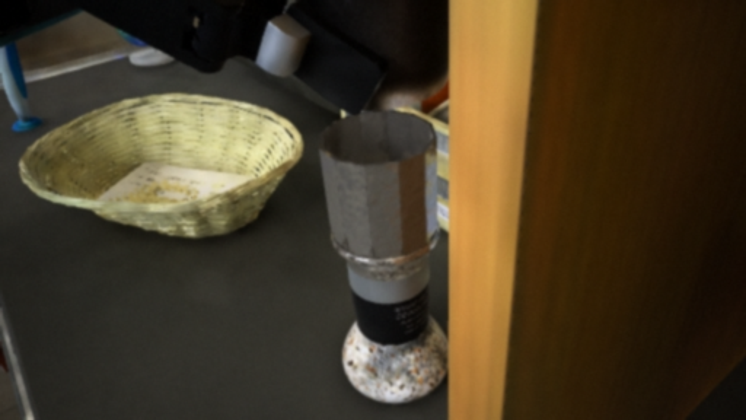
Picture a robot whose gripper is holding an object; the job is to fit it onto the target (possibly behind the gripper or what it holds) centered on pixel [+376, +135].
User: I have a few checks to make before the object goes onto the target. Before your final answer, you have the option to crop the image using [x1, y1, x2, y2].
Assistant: [180, 0, 460, 280]
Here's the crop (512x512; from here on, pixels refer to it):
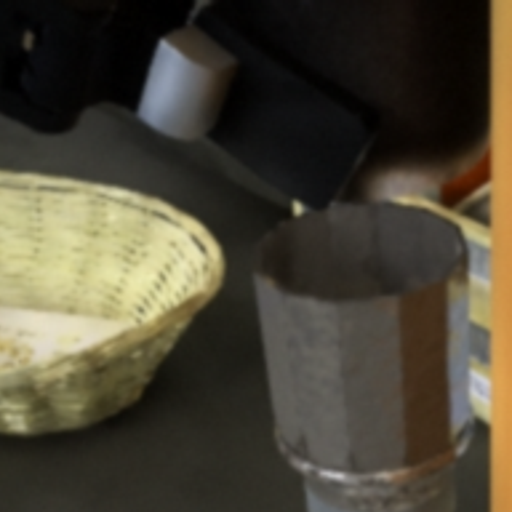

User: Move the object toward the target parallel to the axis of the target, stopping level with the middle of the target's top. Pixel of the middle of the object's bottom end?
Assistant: (377, 247)

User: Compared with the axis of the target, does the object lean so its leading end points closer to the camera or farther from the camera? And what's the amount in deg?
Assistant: farther, 1°

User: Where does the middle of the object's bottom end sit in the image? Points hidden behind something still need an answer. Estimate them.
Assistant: (371, 152)

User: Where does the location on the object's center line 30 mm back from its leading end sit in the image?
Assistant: (358, 11)

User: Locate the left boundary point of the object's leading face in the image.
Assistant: (254, 163)

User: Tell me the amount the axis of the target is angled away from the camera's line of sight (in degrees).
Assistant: 63°

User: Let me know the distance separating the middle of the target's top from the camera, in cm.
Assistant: 24.1 cm

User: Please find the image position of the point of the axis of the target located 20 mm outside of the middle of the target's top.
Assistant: (352, 165)

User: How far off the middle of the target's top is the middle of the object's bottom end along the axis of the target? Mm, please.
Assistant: 23 mm

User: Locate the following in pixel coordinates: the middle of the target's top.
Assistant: (358, 247)

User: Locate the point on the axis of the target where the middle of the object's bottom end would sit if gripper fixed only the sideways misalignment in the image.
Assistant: (351, 151)

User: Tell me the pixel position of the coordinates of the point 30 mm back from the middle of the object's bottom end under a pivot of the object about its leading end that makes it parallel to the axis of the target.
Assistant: (362, 10)

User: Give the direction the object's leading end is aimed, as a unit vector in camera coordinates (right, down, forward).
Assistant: [0.10, 0.81, 0.58]

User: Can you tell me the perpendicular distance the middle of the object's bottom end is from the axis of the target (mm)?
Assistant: 4 mm
